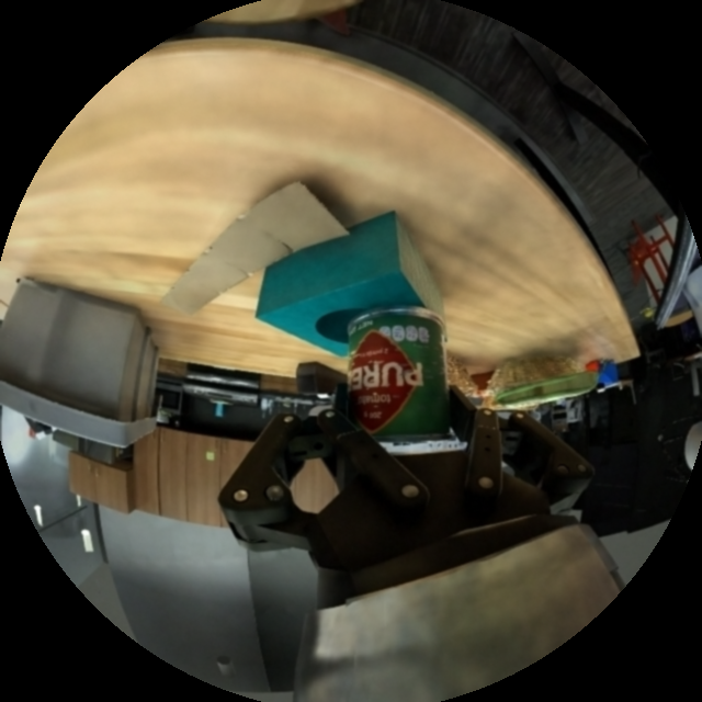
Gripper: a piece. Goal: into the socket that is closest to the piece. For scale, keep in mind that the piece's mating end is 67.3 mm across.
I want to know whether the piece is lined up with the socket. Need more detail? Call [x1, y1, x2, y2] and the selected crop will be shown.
[240, 240, 530, 530]
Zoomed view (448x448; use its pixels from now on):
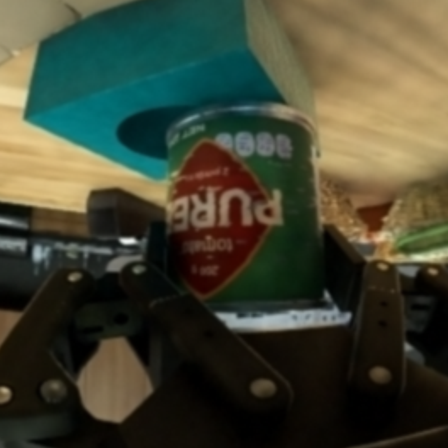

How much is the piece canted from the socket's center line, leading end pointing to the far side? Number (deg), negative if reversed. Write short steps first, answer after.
If it were straight, the piece would be seen about 67° from end-on
It's seen about 66° from end-on
Its back end leans 67 - 66 = 1° to the near side, so its leading end points to the far side
Answer: 1
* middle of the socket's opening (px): (188, 138)
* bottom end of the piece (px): (240, 136)
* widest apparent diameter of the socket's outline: 145 px
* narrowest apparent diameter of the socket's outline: 56 px
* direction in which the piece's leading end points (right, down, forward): [0.03, -0.95, 0.32]
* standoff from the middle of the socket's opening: 2.1 mm
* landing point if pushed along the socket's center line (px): (240, 132)
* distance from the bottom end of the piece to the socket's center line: 25.4 mm
